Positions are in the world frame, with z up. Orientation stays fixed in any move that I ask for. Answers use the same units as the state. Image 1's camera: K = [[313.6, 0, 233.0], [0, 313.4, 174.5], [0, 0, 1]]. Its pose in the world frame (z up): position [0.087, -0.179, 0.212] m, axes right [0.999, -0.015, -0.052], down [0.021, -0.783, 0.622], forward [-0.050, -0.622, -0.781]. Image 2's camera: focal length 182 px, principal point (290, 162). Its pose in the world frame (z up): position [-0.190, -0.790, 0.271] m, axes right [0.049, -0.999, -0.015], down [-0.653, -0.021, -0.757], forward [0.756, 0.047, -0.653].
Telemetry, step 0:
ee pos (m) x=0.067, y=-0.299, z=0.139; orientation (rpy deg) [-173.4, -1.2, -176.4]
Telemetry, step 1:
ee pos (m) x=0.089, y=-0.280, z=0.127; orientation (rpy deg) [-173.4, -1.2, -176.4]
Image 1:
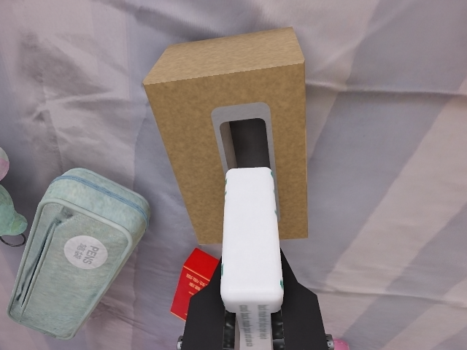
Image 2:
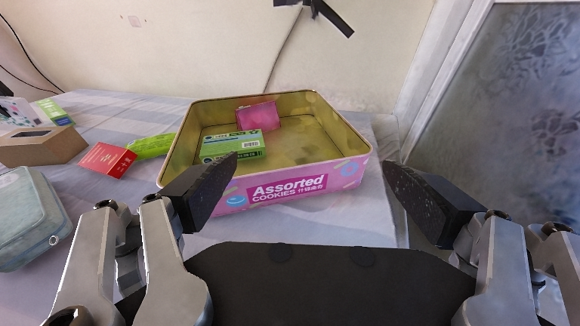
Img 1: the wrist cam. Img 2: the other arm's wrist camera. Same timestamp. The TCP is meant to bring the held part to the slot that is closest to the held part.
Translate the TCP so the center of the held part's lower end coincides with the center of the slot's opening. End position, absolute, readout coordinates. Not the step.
x=0.088, y=-0.276, z=0.106
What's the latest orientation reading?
[-173.4, -1.2, -176.4]
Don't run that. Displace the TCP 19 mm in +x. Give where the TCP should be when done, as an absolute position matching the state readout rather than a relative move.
x=0.108, y=-0.280, z=0.127
